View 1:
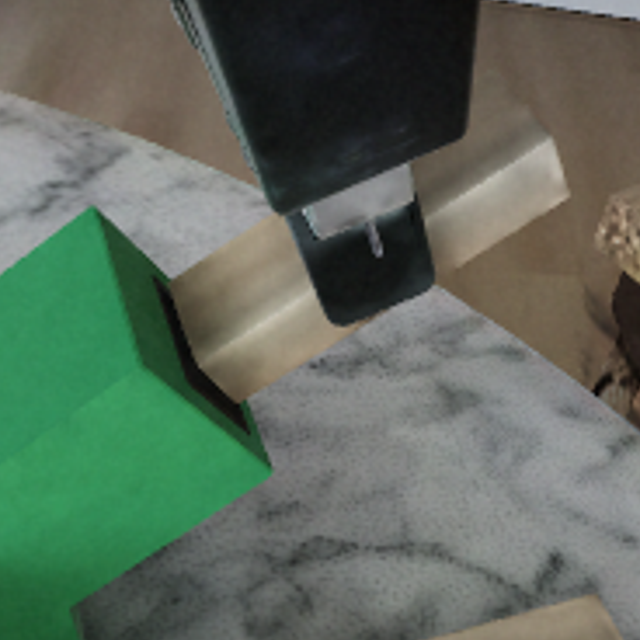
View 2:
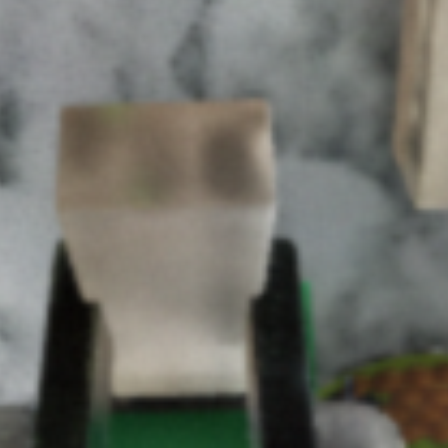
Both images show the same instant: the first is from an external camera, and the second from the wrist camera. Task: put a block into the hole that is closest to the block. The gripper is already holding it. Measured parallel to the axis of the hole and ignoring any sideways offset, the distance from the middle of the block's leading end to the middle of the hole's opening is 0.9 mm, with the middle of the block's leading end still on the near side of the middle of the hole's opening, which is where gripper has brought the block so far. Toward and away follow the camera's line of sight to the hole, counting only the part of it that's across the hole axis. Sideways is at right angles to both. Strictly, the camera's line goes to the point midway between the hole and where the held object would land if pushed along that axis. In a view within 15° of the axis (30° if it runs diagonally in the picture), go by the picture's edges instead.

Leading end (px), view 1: (201, 343)
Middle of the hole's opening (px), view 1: (201, 354)
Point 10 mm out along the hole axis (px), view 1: (241, 326)
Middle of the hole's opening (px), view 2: (191, 358)
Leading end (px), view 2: (179, 358)
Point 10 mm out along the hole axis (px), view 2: (191, 343)
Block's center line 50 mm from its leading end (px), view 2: (171, 245)
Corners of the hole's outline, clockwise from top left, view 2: (118, 316), (263, 313), (267, 401), (117, 403)
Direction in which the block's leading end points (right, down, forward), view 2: [0.00, 0.48, 0.88]
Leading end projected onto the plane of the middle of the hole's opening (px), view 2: (179, 360)
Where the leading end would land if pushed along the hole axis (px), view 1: (197, 346)
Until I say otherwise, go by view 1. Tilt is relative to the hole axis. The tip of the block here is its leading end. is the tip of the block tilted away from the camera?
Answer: no
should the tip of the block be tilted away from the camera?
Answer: yes
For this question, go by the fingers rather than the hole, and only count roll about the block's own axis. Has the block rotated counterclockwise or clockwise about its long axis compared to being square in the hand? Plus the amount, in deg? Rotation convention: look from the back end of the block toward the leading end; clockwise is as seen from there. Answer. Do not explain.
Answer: Counterclockwise, 1 degree
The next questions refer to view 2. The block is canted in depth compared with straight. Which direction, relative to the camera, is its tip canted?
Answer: Toward the camera
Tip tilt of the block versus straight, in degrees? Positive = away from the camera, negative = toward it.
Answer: -3°
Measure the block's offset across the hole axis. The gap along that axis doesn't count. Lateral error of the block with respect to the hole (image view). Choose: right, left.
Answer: Left
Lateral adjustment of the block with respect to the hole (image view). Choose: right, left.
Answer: Right
